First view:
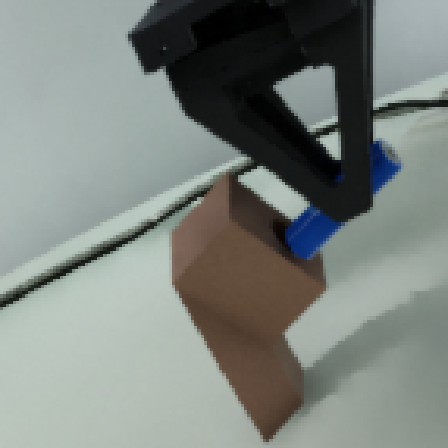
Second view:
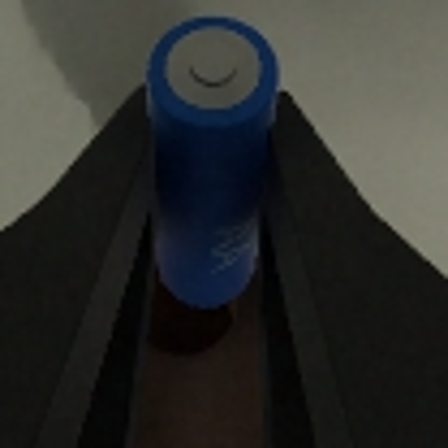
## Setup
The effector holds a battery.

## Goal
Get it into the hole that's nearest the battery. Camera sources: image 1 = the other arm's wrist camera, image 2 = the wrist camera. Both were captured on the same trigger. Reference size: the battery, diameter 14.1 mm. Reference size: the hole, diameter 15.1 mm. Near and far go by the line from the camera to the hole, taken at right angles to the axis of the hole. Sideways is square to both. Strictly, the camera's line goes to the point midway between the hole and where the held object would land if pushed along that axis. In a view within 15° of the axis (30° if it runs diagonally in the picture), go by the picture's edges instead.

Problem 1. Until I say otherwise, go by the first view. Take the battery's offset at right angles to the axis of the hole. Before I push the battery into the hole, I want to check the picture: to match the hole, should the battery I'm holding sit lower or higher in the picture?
higher
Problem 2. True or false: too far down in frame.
True
